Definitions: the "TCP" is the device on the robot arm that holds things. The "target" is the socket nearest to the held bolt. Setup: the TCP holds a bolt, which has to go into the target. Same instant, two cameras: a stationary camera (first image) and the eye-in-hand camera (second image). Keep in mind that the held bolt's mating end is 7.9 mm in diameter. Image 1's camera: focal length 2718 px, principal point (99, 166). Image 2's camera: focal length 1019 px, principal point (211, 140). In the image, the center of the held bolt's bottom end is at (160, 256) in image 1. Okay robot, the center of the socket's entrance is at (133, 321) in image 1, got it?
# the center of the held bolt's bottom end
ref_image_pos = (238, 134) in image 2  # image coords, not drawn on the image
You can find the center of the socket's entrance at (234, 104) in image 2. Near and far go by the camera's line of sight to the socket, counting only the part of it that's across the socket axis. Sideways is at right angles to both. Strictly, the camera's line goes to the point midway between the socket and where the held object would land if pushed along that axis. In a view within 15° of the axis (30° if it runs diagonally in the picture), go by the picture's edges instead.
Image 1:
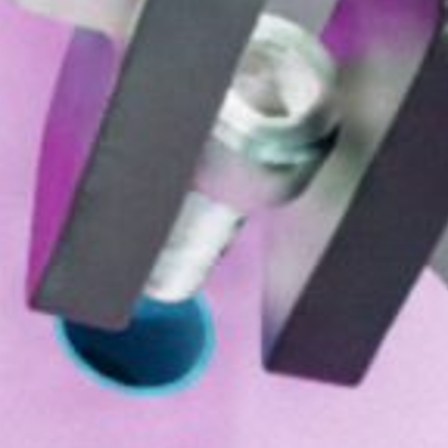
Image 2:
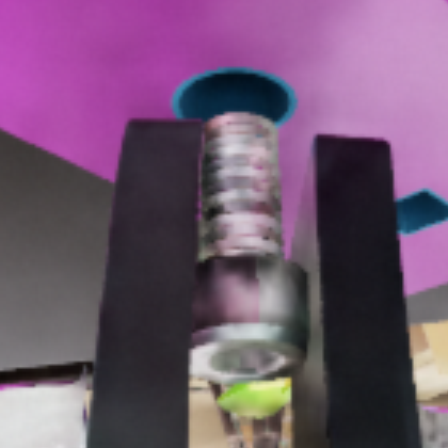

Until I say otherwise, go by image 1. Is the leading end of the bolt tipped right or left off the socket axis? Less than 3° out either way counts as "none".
none
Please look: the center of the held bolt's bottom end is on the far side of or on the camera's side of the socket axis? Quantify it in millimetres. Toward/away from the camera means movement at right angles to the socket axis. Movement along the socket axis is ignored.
Far side, 2.6 mm
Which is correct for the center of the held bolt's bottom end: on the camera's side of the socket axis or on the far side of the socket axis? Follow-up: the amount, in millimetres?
Far side, 2.6 mm
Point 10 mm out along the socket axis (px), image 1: (174, 253)
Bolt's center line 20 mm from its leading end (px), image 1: (252, 107)
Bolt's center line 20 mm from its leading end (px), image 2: (244, 323)
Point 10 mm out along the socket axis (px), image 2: (235, 187)
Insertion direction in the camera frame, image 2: [0.00, -0.85, 0.53]
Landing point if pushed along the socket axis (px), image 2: (237, 89)
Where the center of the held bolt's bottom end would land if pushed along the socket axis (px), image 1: (138, 293)
